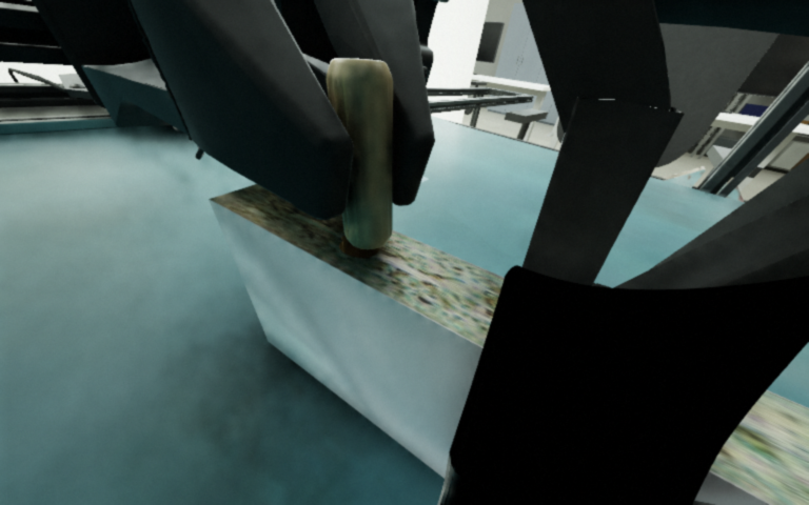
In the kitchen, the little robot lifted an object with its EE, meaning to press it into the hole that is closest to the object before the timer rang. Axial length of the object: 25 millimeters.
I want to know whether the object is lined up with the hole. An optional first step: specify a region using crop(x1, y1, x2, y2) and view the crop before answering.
crop(180, 20, 480, 320)
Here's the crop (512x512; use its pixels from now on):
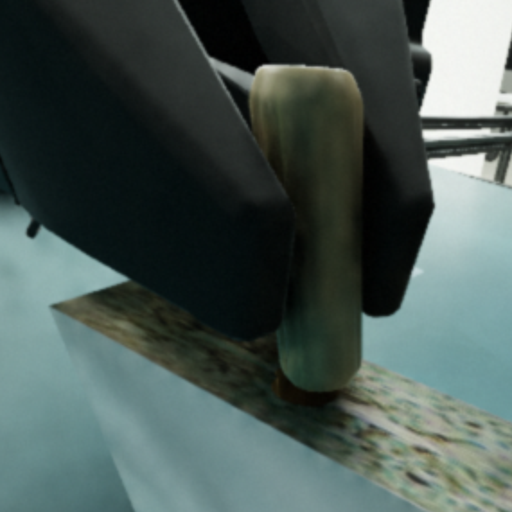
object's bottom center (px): (322, 377)
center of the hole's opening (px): (307, 382)
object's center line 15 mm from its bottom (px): (314, 218)
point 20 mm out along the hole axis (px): (306, 181)
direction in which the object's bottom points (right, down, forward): [-0.03, 0.83, 0.56]
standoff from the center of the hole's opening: 3 mm
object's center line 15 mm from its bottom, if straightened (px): (325, 223)
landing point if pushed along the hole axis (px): (322, 398)
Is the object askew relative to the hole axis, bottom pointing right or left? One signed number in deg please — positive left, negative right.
-3
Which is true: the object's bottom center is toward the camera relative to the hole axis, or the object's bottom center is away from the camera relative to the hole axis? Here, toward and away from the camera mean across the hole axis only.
toward
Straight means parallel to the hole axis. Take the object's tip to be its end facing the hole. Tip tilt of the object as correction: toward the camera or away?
As correction, the tip should be tilted 5° away from the camera.
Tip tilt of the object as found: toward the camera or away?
As found, the tip is tilted 5° toward the camera.
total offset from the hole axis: 3 mm
